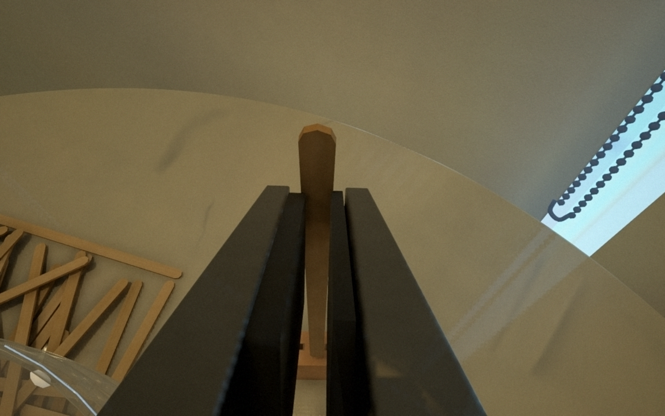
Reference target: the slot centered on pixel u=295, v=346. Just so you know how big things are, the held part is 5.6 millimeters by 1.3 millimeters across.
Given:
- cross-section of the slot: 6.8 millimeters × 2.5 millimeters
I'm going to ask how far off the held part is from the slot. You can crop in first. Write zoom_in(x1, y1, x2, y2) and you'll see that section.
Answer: zoom_in(250, 306, 360, 416)
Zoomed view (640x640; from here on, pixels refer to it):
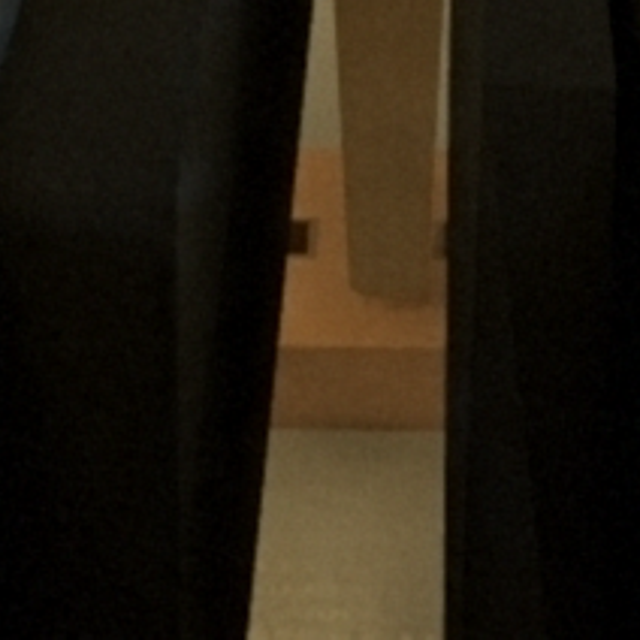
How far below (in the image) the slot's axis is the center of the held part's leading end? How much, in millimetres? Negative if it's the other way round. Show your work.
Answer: Lower end at (388, 290), slot at (263, 237)
Gap along the axis ≈ 2.6 mm
Pushed straight in, it lands at (389, 299)
Its miss has a component of 60.9 px toward the bottom of the picture
Scale that way ≈ 13.74 px/mm
Offset = 60.9 / 13.74 = 4.4 mm
=> 4.4
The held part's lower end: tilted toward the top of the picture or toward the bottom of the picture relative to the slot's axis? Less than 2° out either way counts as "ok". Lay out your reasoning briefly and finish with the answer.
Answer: Lower end at (388, 290)
50 mm back along its center line: (389, 77)
If it were straight, that would be at (380, 59)
The difference has a component of 17.8 px toward the bottom of the picture
At about 17.56 px/mm, that's 17.8 / 17.56 = 1.0 mm
Its upper end leans asin(1.0 / 50) = 1° that way, so its lower end points toward the top of the picture
=> ok
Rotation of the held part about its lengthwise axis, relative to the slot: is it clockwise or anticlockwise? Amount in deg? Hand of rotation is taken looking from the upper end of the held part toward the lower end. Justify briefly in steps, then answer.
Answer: Across its lower end, its midline runs from (357, 288) to (419, 292)
Matched to the slot, that would run from (357, 289) to (419, 290)
So it's rolled about 2° clockwise
=> 2° clockwise
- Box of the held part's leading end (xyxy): [357, 279, 420, 301]
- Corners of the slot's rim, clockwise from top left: (219, 220), (309, 221), (307, 255), (217, 253)
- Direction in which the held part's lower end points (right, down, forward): [-0.03, 0.54, 0.84]
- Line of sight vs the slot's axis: 16°
